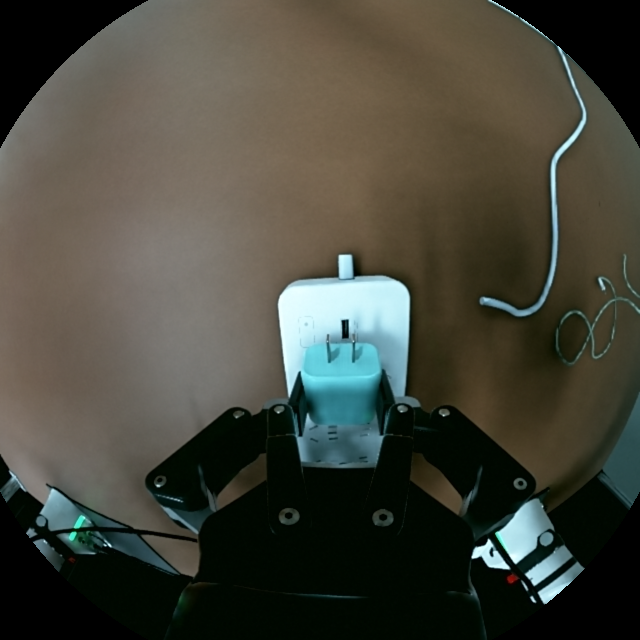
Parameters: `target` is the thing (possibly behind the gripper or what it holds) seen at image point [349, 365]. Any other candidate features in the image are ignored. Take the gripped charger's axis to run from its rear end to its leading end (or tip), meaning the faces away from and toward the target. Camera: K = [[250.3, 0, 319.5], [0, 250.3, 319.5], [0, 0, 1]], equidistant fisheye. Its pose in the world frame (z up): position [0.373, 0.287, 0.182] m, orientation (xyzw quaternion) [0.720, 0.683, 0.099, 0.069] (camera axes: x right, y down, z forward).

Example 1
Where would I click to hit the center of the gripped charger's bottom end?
(341, 368)
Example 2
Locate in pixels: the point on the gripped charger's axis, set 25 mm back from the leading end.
(341, 399)
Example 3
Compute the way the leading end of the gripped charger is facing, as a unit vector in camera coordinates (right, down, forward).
[0.06, -0.55, 0.83]
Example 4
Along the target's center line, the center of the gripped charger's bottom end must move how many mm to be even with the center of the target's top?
11.9 mm
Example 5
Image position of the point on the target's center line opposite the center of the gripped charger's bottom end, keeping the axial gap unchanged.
(351, 372)
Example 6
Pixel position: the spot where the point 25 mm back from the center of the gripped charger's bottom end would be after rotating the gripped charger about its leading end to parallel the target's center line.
(347, 387)
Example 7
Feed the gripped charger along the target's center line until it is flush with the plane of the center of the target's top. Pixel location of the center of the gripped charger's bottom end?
(339, 361)
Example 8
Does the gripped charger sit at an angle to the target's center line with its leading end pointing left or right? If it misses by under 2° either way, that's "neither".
right
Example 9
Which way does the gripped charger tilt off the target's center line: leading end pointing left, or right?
right
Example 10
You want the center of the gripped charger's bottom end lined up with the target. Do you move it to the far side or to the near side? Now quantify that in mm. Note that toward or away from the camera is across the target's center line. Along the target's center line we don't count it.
far side, 5.3 mm
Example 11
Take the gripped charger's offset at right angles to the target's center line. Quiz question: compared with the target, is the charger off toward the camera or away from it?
Toward it
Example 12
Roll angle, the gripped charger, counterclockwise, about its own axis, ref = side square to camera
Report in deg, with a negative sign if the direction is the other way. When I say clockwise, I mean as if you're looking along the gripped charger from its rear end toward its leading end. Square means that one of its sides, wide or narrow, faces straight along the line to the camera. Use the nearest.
1
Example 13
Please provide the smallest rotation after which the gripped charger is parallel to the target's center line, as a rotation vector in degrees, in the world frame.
[-7, -20, 0]
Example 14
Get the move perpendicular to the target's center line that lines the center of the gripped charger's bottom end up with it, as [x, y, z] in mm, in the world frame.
[3.6, 6.4, 0.0]
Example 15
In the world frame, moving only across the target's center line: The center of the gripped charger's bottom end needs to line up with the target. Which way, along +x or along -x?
+x
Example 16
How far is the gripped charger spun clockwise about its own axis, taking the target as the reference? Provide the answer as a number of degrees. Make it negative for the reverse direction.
0
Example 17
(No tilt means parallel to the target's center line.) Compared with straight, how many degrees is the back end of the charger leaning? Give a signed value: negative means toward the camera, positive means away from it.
+17°
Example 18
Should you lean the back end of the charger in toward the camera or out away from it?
toward
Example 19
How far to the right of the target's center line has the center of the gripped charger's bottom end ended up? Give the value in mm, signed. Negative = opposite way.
-5.1
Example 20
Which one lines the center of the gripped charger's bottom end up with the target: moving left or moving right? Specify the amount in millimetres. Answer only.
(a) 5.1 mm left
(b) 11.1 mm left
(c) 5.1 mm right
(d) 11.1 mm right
c
